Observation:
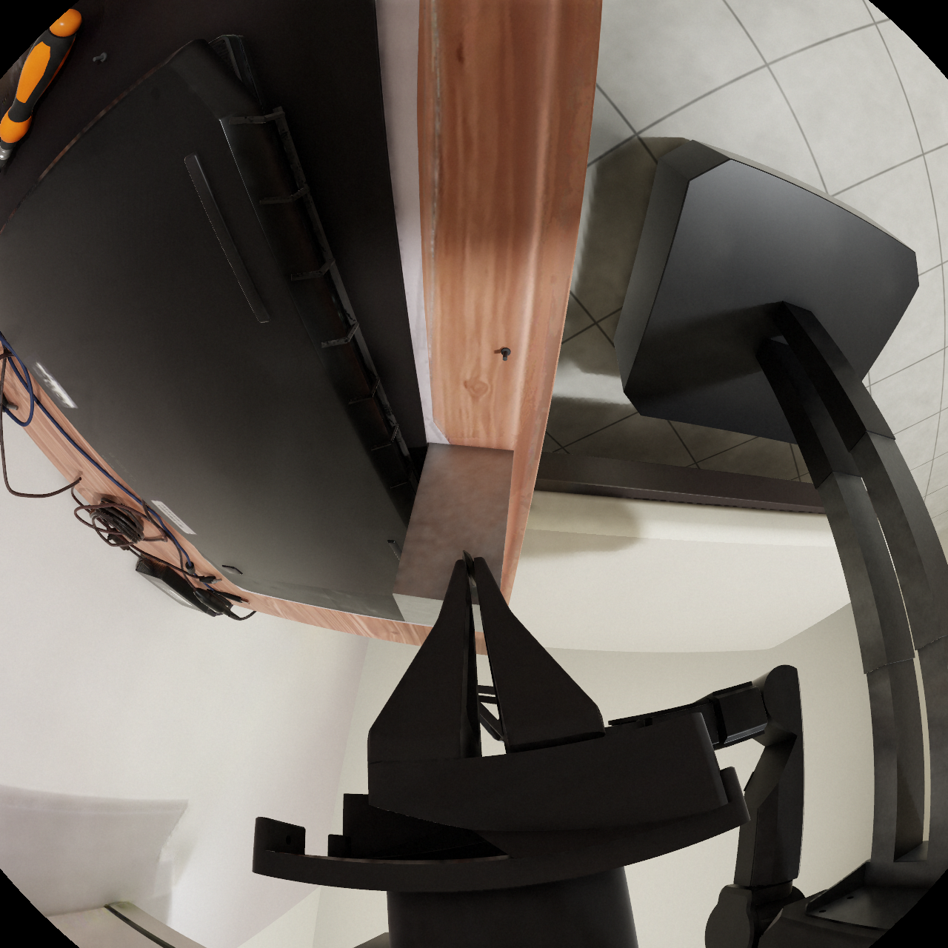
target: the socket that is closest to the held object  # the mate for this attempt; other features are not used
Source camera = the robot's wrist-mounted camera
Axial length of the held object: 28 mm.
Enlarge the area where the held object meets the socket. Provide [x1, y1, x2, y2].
[430, 510, 540, 620]
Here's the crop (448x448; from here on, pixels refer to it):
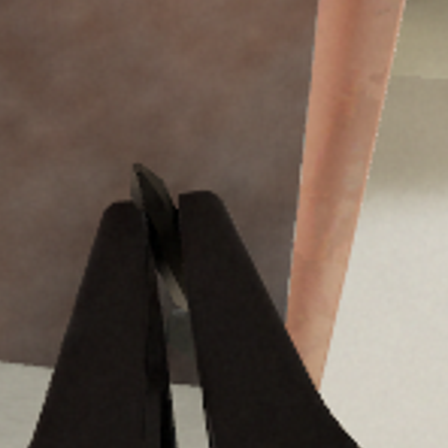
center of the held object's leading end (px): [197, 294]
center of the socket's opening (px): [195, 330]

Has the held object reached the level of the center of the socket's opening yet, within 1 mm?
no
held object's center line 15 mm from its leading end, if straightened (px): [198, 226]
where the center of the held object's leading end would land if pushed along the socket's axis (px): [195, 361]

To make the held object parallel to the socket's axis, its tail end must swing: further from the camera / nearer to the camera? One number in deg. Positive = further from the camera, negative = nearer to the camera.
2

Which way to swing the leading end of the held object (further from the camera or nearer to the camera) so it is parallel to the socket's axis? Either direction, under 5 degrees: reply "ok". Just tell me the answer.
ok

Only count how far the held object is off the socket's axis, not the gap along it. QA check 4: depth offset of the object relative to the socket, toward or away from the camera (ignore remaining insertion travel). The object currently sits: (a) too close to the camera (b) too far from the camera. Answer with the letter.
a

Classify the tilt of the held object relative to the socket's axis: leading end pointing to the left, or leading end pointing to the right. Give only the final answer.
right

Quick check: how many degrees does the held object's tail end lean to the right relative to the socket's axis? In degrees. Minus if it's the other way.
-10
